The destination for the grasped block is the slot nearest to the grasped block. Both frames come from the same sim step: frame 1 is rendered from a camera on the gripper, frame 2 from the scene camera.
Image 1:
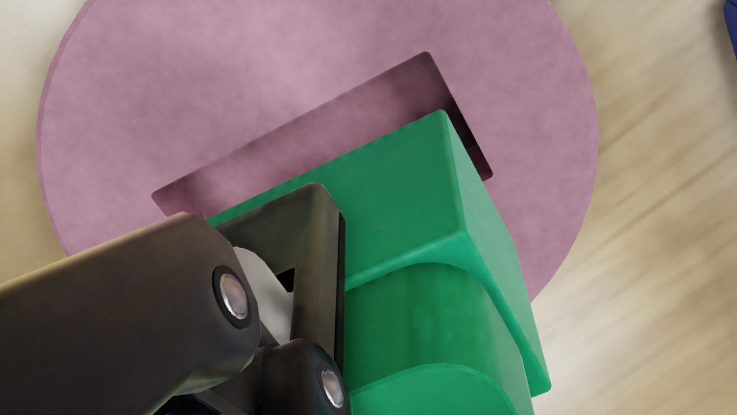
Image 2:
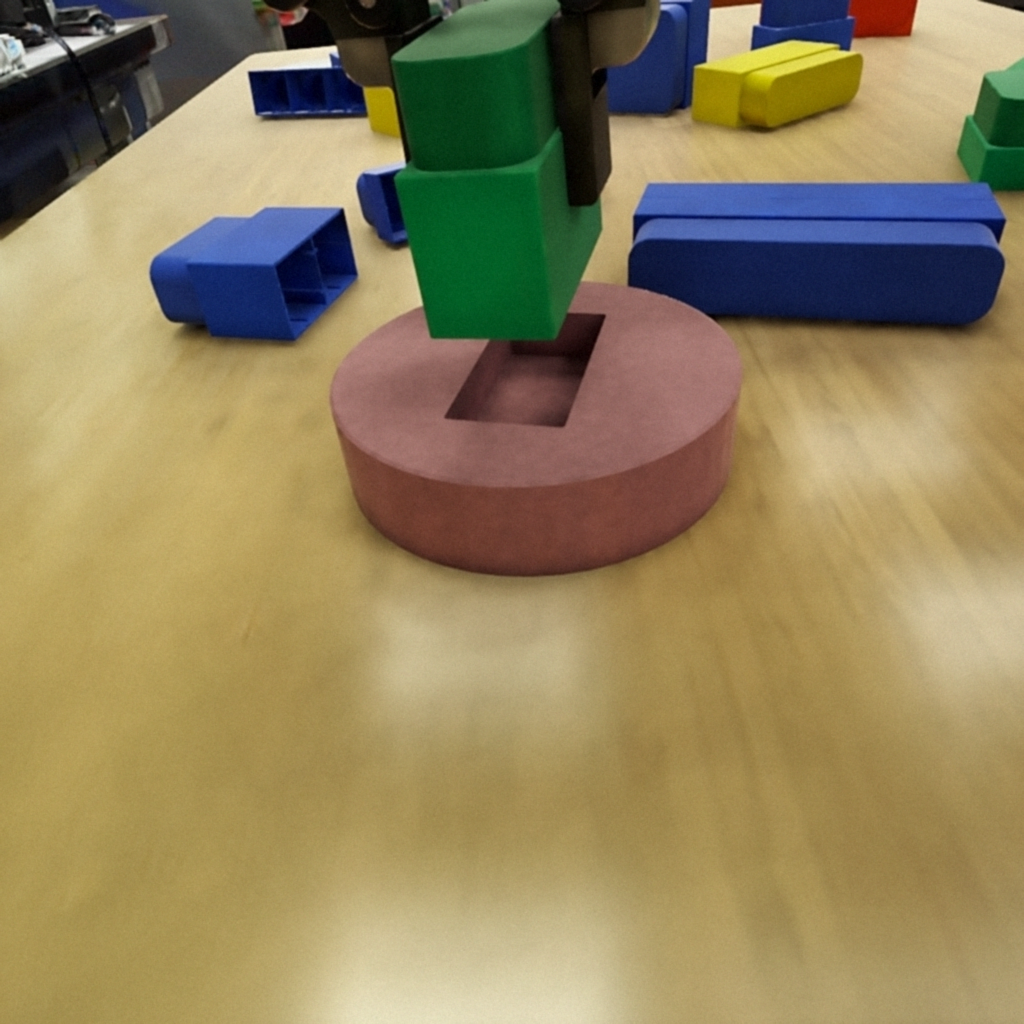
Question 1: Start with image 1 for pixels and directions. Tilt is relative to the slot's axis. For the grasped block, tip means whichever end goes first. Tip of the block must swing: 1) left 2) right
1

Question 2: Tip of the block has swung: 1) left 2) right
2
